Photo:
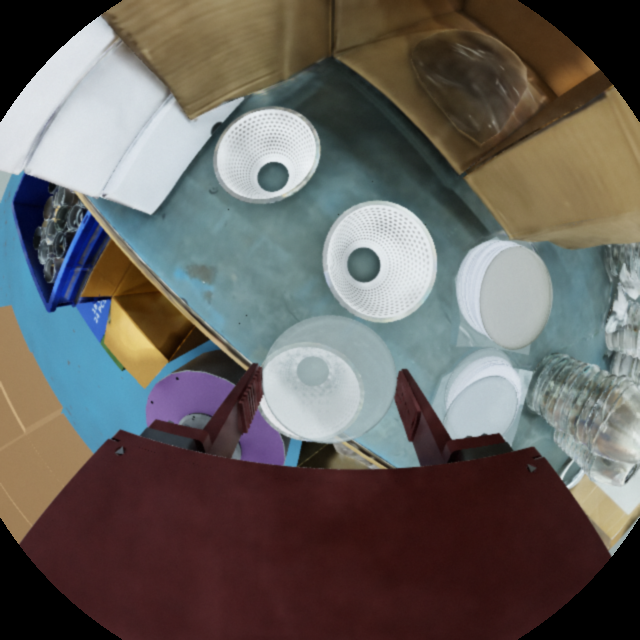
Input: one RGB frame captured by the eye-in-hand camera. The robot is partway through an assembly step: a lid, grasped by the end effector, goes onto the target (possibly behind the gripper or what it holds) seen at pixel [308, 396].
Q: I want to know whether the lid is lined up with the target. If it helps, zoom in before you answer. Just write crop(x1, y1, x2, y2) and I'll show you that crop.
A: crop(190, 260, 490, 560)
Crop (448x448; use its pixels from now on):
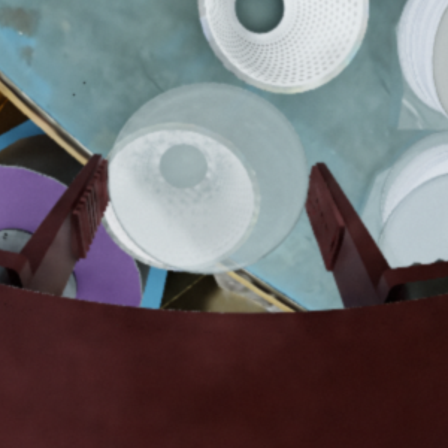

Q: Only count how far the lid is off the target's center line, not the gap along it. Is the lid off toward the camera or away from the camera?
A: toward the camera

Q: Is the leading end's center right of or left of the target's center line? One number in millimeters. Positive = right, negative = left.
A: 12.8

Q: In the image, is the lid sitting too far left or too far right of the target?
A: Right

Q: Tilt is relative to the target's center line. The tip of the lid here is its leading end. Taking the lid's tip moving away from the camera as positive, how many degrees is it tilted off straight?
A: 6°

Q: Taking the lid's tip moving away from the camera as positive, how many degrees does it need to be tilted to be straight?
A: -6°

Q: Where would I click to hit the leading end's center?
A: [208, 184]

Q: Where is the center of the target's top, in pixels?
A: [176, 203]

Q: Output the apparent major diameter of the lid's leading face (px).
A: 199 px

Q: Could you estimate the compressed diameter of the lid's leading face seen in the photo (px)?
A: 188 px

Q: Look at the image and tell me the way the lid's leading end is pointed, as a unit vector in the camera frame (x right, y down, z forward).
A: [0.04, -0.06, 1.00]

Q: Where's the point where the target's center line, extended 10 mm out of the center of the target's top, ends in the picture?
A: [174, 213]

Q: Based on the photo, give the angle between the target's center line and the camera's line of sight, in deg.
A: 27 degrees

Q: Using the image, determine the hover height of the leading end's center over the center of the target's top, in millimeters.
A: 10.8 mm

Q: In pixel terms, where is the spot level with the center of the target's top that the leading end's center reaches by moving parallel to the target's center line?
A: [208, 174]
